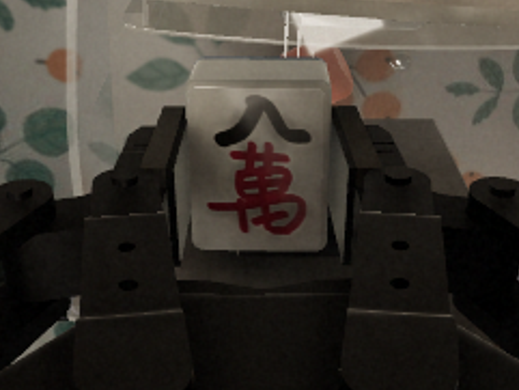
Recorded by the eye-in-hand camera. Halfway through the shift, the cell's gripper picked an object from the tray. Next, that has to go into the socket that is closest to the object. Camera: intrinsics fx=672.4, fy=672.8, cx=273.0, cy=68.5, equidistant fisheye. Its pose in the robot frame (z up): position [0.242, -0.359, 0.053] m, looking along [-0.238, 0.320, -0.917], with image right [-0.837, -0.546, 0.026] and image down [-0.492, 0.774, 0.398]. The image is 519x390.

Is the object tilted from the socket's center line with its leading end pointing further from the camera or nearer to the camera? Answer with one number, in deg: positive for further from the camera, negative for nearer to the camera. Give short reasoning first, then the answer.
Leading end at [260, 231]
30 mm back along its center line: [259, 120]
If it were straight, that would be at [262, 127]
The difference has a component of 7.7 px further from the camera
At about 2.02 px/mm, that's 7.7 / 2.02 = 3.8 mm
Its rear end leans asin(3.8 / 30) = 7° that way, so its leading end points nearer to the camera
Answer: -7

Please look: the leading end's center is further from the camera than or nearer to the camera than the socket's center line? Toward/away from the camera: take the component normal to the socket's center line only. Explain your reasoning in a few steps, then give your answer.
Leading end at [260, 231], socket at [304, 228]
Gap along the axis ≈ 2.6 mm
Pushed straight in, it lands at [260, 239]
Its miss has a component of 12.8 px nearer to the camera
Scale that way ≈ 2.33 px/mm
Offset = 12.8 / 2.33 = 5.5 mm
Answer: nearer

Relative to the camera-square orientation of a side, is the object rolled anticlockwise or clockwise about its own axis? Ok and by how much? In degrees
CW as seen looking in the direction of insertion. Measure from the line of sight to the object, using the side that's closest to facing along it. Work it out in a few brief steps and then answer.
Across its leading end, its midline runs from [198, 230] to [323, 231]
Square to the camera, that would run from [198, 231] to [323, 230]
So it's rolled about 2° clockwise
Answer: 2 degrees clockwise

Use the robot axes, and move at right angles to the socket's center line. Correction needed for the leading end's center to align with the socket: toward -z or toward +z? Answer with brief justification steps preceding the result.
Move to the right ≈ 11.3 mm, along [-0.85, -0.52, 0.06]
Move further from the camera ≈ 5.5 mm, along [-0.06, -0.03, -1.00]
z: 11.3 × 0.06 + 5.5 × -1.0 = -4.8 mm
Answer: -z

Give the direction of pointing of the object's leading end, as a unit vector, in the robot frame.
[-0.54, 0.83, 0.13]

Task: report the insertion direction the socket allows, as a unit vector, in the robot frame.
[-0.52, 0.85, 0.00]

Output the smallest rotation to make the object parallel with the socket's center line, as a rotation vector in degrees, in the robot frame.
[-6, -4, -1]

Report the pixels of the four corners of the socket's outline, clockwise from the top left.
[238, 201], [364, 201], [377, 256], [237, 257]

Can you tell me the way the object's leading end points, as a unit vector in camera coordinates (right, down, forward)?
[0.00, 0.96, 0.28]

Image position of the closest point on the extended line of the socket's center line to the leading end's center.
[305, 220]
